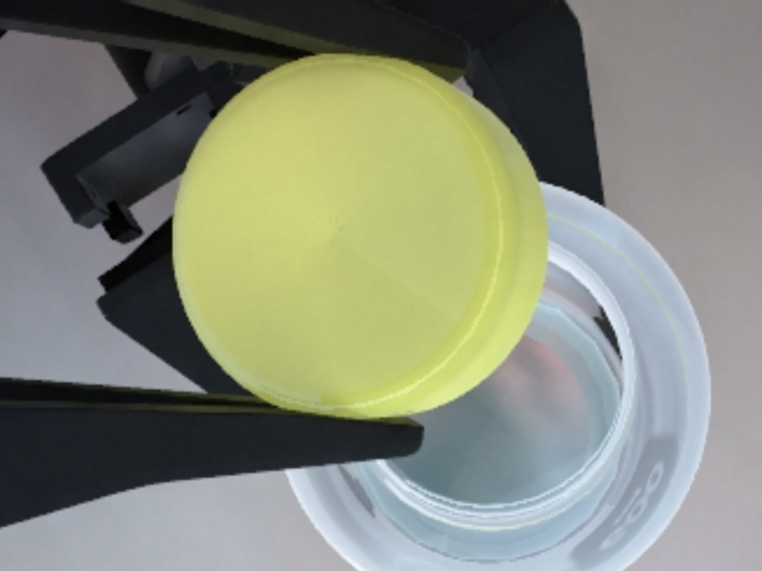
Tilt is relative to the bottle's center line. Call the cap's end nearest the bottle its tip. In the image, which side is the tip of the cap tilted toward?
Right

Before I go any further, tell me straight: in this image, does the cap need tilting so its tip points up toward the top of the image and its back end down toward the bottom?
No

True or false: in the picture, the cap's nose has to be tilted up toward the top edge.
False

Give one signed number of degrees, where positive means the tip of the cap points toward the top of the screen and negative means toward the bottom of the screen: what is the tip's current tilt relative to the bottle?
4

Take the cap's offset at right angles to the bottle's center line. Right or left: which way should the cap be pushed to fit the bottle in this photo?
It should be pushed to the right.

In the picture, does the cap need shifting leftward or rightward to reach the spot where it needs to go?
It needs shifting rightward.

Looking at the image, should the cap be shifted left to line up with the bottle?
No

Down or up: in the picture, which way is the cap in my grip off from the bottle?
up

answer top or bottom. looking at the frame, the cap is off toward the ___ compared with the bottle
top

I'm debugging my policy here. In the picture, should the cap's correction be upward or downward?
Downward
